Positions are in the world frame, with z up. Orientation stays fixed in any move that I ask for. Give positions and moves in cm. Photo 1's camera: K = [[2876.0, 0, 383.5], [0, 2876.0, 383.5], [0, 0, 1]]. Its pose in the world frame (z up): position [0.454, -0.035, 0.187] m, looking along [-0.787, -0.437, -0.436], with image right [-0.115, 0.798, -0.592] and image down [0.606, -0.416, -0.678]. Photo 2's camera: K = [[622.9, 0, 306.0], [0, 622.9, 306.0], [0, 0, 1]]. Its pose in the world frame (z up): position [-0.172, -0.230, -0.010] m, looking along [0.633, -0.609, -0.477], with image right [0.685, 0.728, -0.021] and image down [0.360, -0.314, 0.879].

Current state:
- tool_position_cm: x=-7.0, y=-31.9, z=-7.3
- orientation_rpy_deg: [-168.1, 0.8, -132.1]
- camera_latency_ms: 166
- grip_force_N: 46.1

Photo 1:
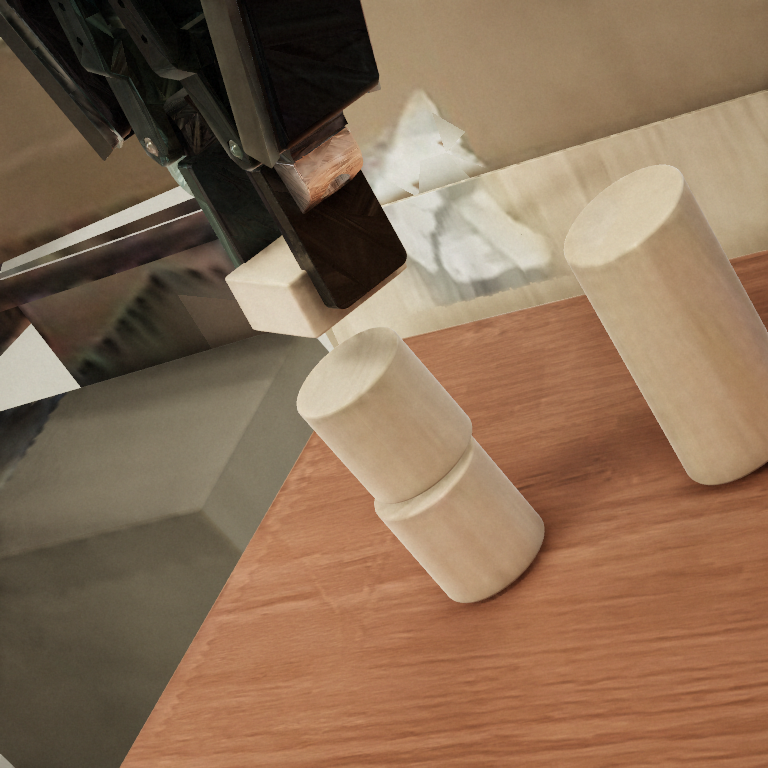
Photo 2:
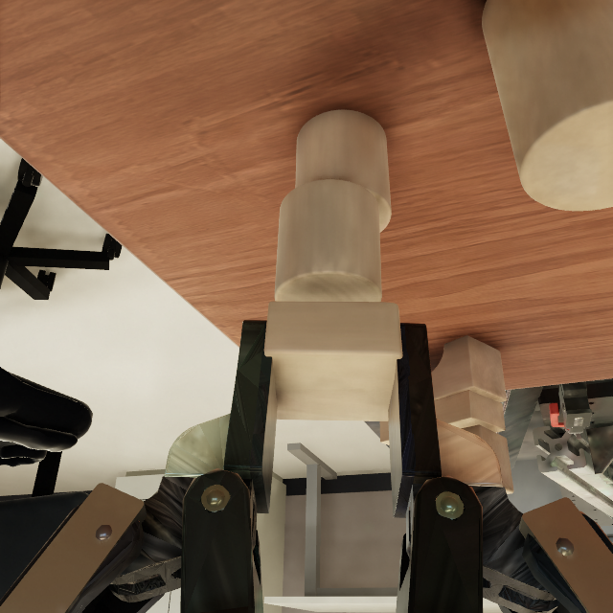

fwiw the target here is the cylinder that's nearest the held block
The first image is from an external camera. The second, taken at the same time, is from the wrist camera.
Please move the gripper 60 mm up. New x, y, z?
x=-7.0, y=-31.9, z=-1.3
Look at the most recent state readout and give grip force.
46.1 N
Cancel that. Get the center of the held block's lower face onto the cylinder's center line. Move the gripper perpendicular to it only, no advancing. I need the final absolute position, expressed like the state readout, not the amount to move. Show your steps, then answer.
Now at x=-7.0, y=-31.9, z=-7.3
Move by x=0.5, y=-0.7, z=0.0
x: -7.0 + 0.5 = -6.5
y: -31.9 - 0.7 = -32.6
z: -7.3 + 0.0 = -7.3
Answer: x=-6.5, y=-32.6, z=-7.3
